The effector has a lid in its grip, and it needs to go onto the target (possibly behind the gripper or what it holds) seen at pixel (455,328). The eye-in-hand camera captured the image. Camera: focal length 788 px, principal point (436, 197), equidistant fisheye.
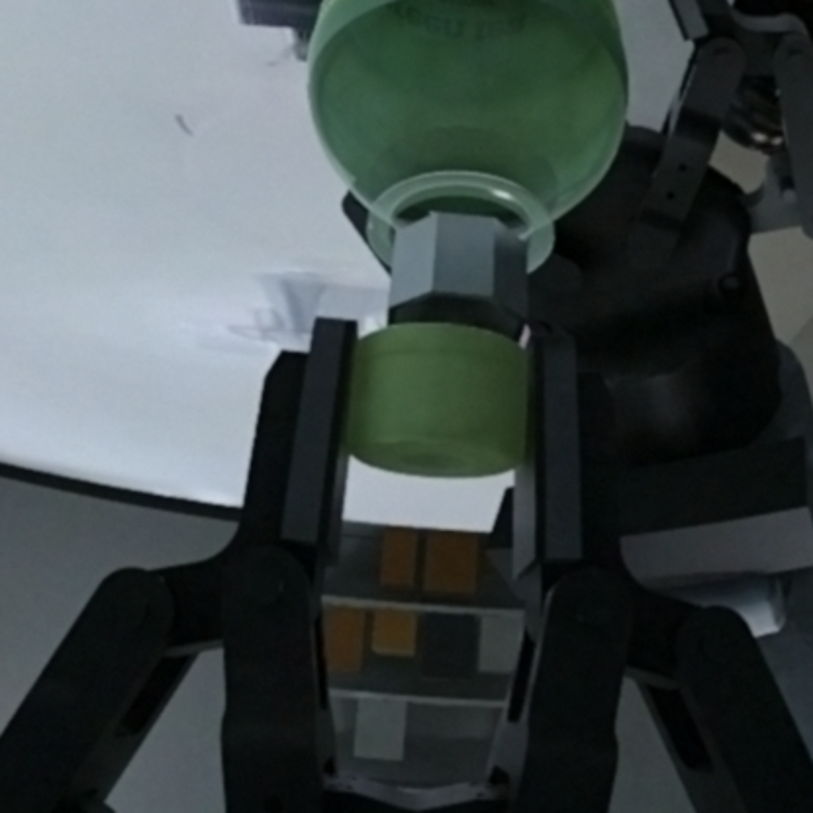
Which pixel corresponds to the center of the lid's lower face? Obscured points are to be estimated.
(441, 357)
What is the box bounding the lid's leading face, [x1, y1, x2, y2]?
[354, 323, 528, 385]
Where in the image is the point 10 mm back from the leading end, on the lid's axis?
(437, 414)
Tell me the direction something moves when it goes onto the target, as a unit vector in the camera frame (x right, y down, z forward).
[0.07, -0.78, 0.62]
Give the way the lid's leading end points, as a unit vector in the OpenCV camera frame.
[0.07, -0.85, 0.53]
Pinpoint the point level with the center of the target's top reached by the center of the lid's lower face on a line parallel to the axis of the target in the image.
(442, 344)
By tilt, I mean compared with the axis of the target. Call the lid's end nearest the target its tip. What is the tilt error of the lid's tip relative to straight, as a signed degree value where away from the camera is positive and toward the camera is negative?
-6°
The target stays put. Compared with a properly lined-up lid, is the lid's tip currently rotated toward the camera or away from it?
The tip is rotated 6° toward the camera.
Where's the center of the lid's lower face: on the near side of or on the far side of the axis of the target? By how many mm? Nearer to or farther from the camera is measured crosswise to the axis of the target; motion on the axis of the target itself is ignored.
6.0 mm to the far side
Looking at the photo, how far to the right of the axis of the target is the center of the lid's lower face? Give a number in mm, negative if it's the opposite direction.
-1.9
